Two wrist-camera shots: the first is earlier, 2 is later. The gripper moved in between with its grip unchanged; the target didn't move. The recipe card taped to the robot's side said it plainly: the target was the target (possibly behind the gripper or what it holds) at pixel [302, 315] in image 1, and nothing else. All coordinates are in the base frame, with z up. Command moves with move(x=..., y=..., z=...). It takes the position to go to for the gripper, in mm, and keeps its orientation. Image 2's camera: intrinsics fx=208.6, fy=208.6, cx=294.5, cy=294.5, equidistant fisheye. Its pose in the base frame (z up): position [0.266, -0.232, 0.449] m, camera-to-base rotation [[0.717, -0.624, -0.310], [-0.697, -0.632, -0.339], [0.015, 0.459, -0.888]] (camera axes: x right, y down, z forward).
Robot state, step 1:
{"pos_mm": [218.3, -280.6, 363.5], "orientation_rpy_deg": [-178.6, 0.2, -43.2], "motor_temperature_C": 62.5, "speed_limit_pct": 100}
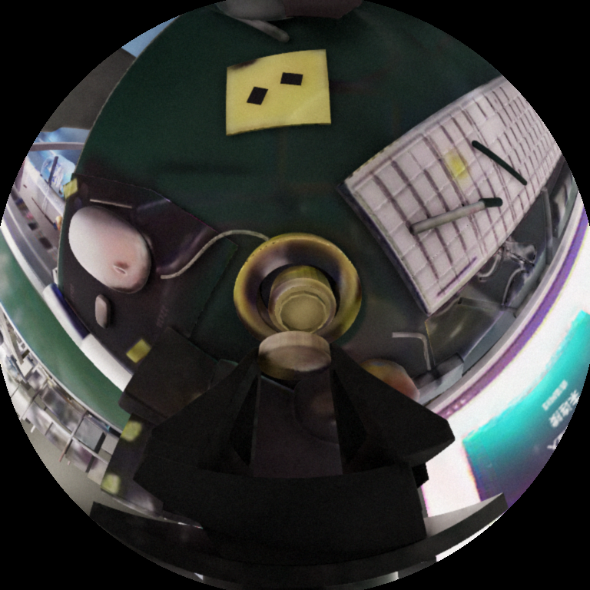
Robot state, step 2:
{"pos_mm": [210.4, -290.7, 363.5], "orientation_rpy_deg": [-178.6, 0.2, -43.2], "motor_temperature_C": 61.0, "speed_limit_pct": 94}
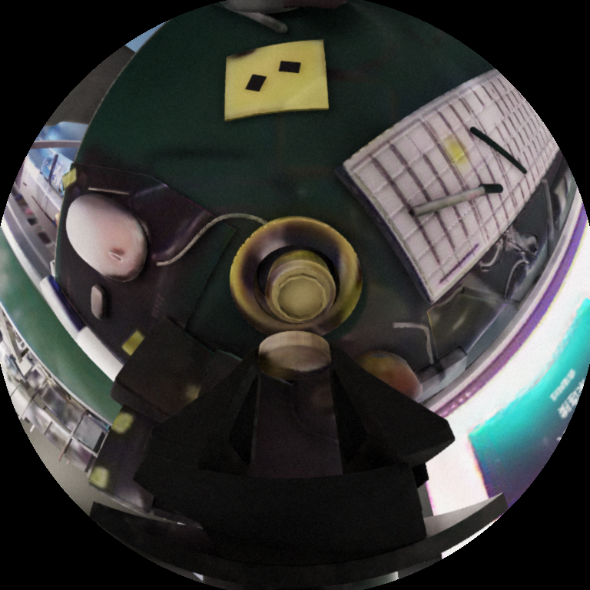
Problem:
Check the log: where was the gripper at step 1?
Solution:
[218.3, -280.6, 363.5]
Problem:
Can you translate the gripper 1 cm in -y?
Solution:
move(x=210.4, y=-300.7, z=363.5)
